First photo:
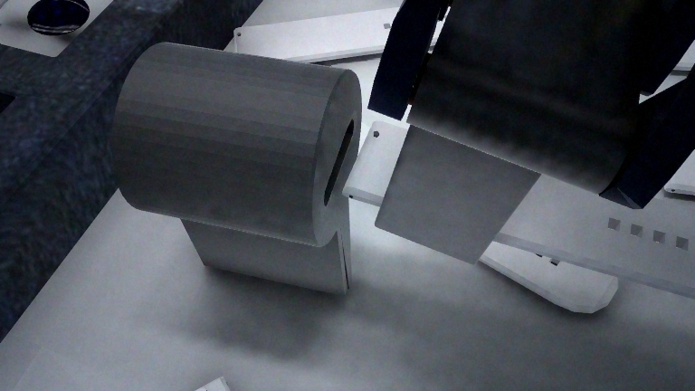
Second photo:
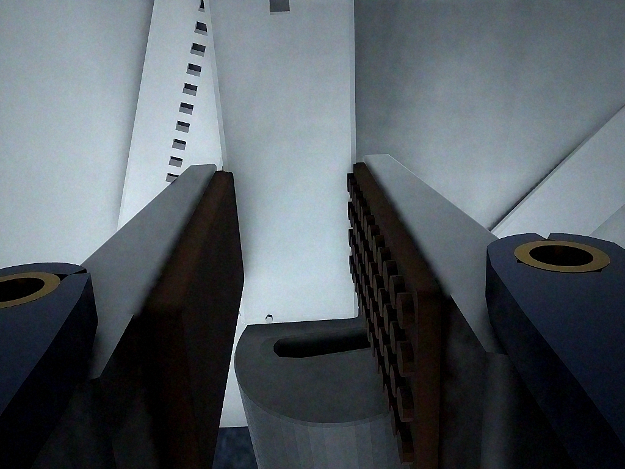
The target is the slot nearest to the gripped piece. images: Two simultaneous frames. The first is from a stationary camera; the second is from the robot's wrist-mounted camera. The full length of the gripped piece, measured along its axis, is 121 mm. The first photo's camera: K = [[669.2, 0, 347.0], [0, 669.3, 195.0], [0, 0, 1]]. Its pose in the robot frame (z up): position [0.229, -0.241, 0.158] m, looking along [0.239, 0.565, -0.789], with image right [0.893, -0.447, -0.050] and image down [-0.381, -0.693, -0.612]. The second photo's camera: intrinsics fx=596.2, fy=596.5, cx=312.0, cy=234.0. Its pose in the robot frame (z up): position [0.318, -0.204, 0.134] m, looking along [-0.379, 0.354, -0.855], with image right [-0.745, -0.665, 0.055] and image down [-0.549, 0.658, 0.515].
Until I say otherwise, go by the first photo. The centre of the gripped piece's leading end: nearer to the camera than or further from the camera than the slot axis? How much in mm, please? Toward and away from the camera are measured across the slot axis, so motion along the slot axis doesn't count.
further, 8 mm
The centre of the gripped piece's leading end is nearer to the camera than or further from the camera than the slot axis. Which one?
further
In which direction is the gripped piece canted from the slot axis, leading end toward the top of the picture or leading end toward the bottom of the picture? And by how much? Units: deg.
up, 6°
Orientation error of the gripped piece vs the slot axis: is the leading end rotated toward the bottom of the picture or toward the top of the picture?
up
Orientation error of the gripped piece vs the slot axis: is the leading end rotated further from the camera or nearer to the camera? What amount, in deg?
nearer, 1°
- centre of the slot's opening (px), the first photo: (339, 159)
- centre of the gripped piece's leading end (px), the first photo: (358, 156)
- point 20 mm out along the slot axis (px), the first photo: (434, 176)
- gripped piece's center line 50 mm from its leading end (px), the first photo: (587, 221)
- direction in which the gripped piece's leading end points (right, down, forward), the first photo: [-0.94, -0.28, 0.18]
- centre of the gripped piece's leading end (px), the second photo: (299, 318)
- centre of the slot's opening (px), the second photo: (335, 342)
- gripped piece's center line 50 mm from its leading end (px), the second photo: (281, 40)
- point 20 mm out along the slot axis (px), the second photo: (325, 250)
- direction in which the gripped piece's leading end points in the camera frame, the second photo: [0.04, 0.89, 0.45]
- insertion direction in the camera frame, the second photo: [0.11, 0.85, 0.52]
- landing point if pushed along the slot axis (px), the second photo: (301, 328)
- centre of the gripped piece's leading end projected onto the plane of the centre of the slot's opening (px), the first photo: (348, 154)
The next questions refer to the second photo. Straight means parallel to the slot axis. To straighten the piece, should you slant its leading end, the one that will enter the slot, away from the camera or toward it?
away
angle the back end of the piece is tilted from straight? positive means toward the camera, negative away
-4°
